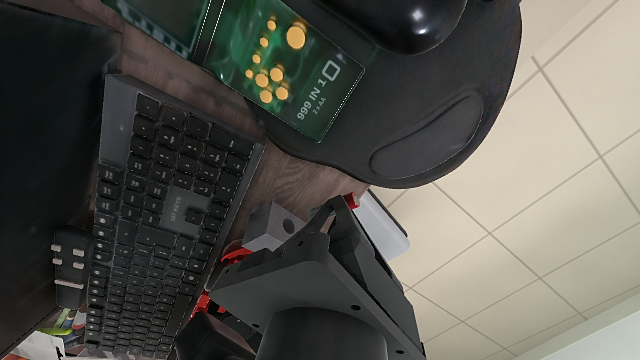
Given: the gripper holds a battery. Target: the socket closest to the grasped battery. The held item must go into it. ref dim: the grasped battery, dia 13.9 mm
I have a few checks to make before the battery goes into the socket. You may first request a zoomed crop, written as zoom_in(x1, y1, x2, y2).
zoom_in(270, 160, 380, 270)
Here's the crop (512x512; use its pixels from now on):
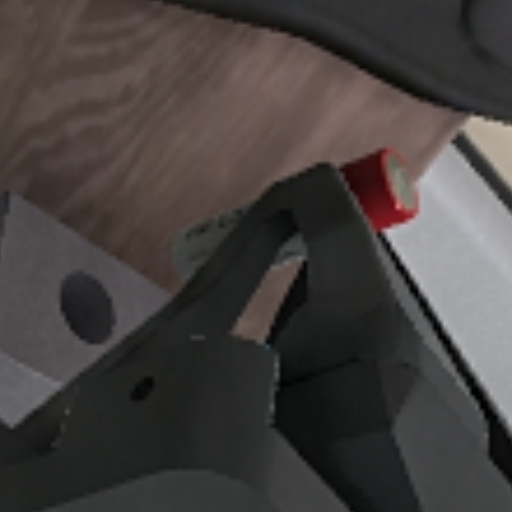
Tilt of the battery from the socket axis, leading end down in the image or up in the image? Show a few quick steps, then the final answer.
Leading end at [192, 261]
50 mm back along its center line: [407, 179]
If it were straight, that would be at [398, 158]
The difference has a component of 23.3 px down in the image
At about 5.53 px/mm, that's 23.3 / 5.53 = 4.2 mm
Its rear end leans asin(4.2 / 50) = 5° that way, so its leading end points up in the image
Answer: up
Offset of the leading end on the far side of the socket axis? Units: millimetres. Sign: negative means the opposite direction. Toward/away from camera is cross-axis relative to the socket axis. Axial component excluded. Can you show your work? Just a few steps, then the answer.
Leading end at [192, 261], socket at [87, 307]
Gap along the axis ≈ 23.1 mm
Pushed straight in, it lands at [111, 301]
Its miss has a component of 24.2 px farther from the camera
Scale that way ≈ 3.01 px/mm
Offset = 24.2 / 3.01 = 8.0 mm
Answer: 8.0
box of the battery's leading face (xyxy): [170, 228, 212, 294]
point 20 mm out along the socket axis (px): [158, 271]
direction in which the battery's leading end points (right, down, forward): [-0.81, 0.38, 0.46]
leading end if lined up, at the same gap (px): [169, 266]
